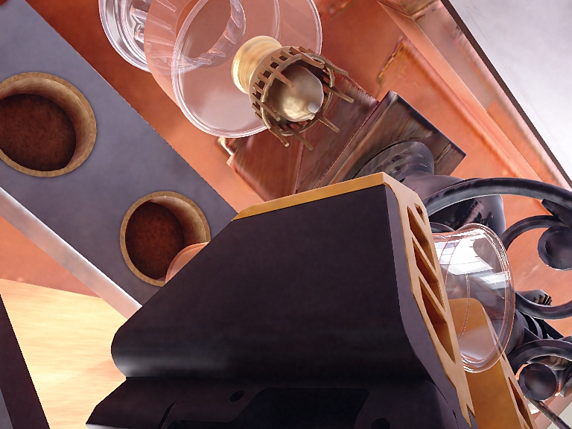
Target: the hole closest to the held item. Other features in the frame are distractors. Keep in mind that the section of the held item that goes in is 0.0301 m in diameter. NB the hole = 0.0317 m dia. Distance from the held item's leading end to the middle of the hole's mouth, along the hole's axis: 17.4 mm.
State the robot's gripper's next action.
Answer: Tilt the held item's back end 9° toward the viewer, pivoting on its leading end. Shift the held item 17 mm toward the top of the picture and 5 mm toward the viewer. Then guide it straight in.
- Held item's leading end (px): [199, 283]
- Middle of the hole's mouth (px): [167, 238]
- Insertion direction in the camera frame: [-0.55, 0.08, 0.83]
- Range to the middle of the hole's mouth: 21.8 cm
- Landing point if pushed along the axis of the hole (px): [180, 282]
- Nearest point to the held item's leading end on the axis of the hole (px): [186, 236]
